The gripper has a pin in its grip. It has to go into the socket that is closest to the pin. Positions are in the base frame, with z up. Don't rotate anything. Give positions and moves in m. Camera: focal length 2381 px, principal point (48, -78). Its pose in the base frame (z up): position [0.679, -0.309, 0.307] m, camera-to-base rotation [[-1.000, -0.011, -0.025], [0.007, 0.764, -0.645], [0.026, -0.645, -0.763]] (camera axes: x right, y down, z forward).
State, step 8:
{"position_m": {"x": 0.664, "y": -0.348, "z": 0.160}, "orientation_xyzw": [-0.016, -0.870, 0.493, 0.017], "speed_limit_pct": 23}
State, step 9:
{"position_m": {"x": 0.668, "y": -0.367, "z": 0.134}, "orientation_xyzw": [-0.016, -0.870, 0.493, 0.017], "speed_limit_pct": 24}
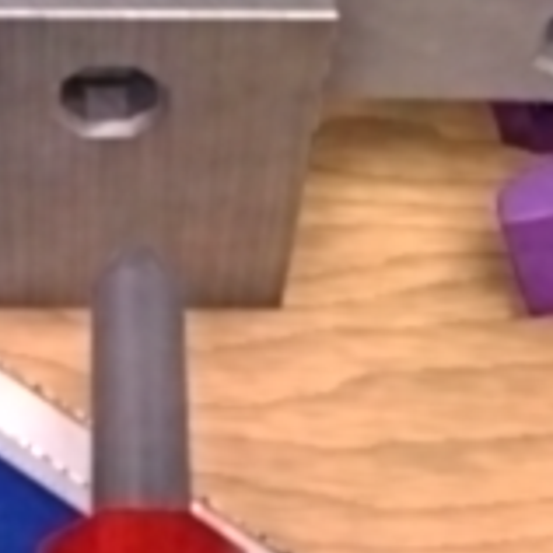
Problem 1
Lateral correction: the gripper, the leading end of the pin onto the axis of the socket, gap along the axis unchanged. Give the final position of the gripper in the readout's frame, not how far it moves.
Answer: {"x": 0.670, "y": -0.367, "z": 0.134}
